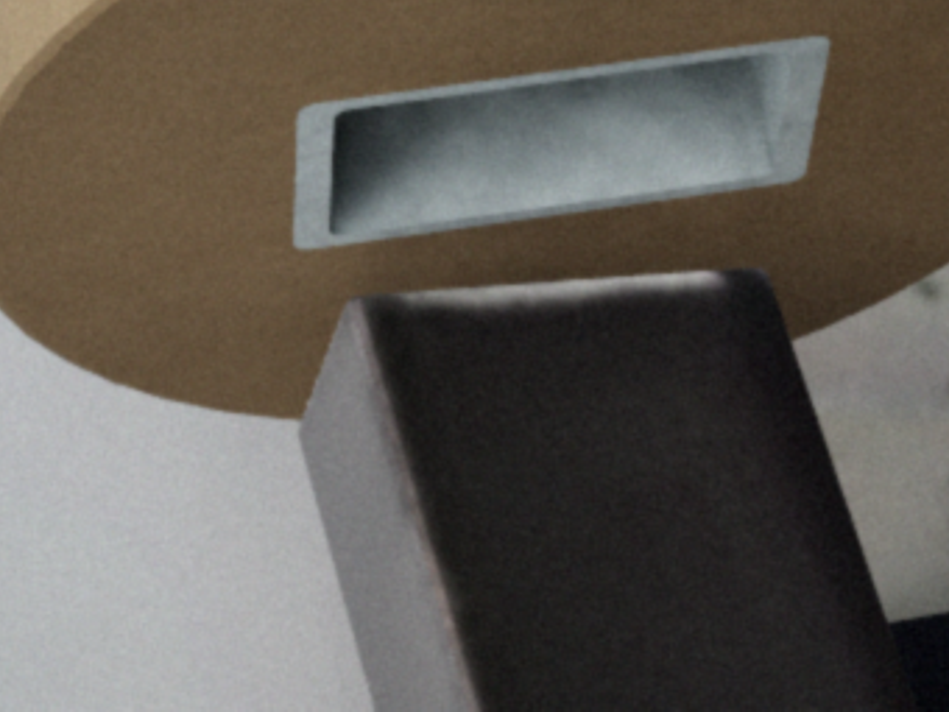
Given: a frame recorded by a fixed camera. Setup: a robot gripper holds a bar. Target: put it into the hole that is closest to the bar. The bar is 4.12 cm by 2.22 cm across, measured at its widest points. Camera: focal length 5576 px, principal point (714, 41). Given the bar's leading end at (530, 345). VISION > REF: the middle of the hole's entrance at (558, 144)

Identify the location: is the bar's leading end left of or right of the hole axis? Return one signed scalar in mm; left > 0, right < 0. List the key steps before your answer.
Leading end at (530, 345), hole at (558, 144)
Gap along the axis ≈ 15.8 mm
Pushed straight in, it lands at (499, 197)
Its miss has a component of 69.1 px left
Scale that way ≈ 10.76 px/mm
Offset = 69.1 / 10.76 = 6.4 mm
Answer: 6.4
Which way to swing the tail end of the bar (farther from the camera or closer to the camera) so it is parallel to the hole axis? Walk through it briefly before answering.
If it were straight, the bar would be seen about 63° from end-on
It's seen about 58° from end-on
Its tail end leans 63 - 58 = 5° closer to the camera, so its leading end points farther from the camera
Answer: farther
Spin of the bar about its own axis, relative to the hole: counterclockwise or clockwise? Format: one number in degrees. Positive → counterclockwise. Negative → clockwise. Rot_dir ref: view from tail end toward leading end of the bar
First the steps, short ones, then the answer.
Across its leading end, its midline runs from (317, 361) to (736, 330)
Matched to the hole, that would run from (312, 390) to (744, 302)
So it's rolled about 13° clockwise
Answer: -13
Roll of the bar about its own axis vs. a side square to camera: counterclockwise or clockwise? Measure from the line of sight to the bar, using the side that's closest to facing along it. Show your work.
Across its leading end, its midline runs from (317, 361) to (736, 330)
Square to the camera, that would run from (316, 412) to (743, 279)
So it's rolled about 24° clockwise
Answer: clockwise
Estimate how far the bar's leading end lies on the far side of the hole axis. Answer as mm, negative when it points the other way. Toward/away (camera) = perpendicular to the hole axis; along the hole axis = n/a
7.8
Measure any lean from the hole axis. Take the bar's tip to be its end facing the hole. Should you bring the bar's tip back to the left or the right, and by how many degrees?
The right, 5°
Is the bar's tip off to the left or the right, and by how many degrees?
The left, 5°
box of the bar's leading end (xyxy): [291, 260, 769, 431]
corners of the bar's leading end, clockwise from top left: (344, 290), (769, 260), (704, 398), (291, 431)
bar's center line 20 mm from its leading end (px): (586, 526)
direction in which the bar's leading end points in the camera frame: [-0.27, -0.78, 0.56]
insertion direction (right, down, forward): [-0.20, -0.85, 0.49]
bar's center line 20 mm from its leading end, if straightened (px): (570, 539)
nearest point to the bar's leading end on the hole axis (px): (590, 293)
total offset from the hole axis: 10.1 mm
